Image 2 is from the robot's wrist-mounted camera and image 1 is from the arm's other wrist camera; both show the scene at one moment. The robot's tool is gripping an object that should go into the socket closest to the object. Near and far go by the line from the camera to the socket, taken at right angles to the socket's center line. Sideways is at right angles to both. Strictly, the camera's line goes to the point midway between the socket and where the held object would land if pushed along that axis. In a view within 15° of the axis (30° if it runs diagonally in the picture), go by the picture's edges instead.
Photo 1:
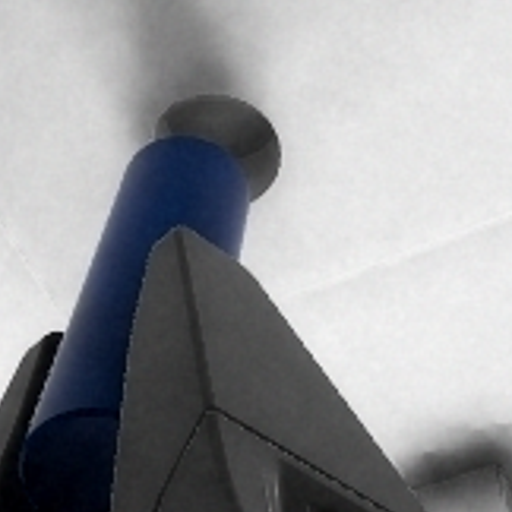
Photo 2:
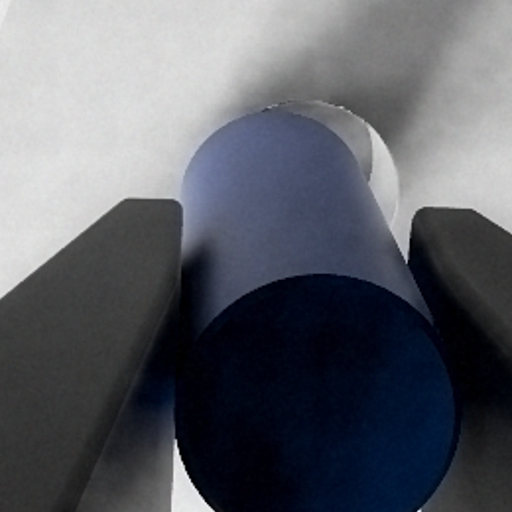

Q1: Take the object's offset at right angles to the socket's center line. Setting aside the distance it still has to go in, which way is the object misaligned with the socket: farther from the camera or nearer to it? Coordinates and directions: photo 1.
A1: Farther
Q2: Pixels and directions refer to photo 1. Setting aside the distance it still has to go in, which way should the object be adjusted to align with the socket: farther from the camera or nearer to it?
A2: Nearer
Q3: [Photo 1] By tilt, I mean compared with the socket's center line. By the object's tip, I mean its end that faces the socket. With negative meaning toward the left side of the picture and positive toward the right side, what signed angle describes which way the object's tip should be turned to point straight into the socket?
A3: -2°
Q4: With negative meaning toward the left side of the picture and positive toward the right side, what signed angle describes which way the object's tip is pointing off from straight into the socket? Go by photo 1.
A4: +2°
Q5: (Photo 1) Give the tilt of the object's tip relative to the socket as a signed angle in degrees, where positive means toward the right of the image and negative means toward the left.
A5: +2°
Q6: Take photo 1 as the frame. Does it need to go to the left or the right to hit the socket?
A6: right
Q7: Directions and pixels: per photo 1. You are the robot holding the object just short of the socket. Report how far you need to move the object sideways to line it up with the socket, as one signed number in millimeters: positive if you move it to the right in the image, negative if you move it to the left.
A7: +2.6 mm
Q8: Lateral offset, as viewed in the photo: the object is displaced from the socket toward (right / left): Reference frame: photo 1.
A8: Left
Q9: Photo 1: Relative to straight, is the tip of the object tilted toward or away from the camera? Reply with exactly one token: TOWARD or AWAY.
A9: TOWARD
